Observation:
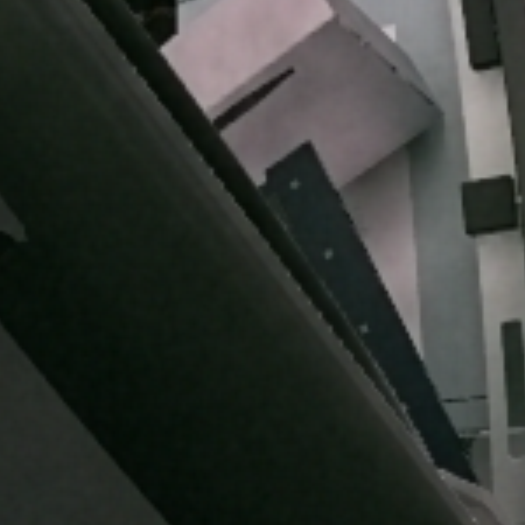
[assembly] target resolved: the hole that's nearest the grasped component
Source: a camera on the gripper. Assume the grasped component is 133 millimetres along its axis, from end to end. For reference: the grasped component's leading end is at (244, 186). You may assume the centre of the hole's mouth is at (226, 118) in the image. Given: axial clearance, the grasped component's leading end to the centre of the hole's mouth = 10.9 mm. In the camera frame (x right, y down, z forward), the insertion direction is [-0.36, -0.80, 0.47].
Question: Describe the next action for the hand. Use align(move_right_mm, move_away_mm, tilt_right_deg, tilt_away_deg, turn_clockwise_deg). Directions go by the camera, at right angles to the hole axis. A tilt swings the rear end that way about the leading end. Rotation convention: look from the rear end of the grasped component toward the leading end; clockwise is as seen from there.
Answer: align(2.4, -6.2, 1, 0, 0)
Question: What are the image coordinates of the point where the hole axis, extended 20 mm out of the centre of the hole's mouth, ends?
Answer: (270, 208)
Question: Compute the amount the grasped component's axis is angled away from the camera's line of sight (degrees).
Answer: 64
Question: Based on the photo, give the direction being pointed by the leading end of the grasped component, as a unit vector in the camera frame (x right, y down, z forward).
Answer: [-0.35, -0.81, 0.47]
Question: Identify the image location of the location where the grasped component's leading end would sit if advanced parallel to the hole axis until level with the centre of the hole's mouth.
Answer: (222, 139)
